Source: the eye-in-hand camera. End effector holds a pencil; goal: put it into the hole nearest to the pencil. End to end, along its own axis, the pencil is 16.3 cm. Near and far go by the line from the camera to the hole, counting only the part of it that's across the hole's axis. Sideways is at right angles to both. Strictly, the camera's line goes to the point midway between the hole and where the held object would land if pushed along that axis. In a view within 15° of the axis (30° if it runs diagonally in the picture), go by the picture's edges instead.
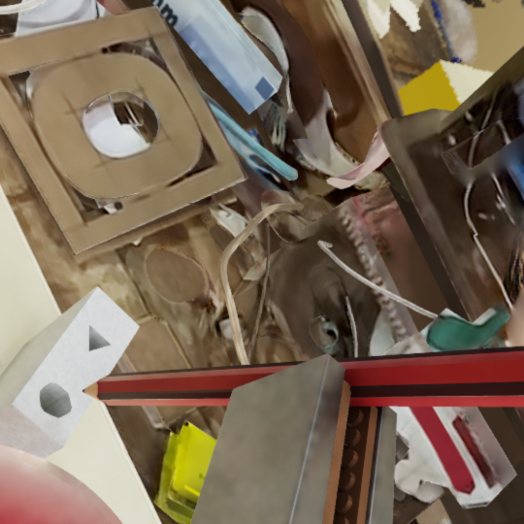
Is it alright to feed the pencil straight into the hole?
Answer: No. Tilt the pencil's back end 13.0° toward the top of the picture and 16.2° away from the viewer, pivoting on its leading end. Shift the pencil 2.0 mm toward the top of the picture and 3.5 mm away from the viewer. Then slide it straight in.

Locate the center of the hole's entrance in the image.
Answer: [55, 400]

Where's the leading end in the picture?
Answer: [82, 390]

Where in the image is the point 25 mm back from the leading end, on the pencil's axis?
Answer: [128, 389]

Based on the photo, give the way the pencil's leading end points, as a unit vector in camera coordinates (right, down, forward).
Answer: [-0.61, -0.03, 0.80]

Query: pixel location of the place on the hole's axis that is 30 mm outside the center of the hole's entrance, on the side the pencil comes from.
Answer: [112, 362]

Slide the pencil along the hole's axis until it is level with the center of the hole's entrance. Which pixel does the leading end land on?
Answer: [51, 411]

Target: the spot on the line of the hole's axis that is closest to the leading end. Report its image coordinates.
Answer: [87, 379]
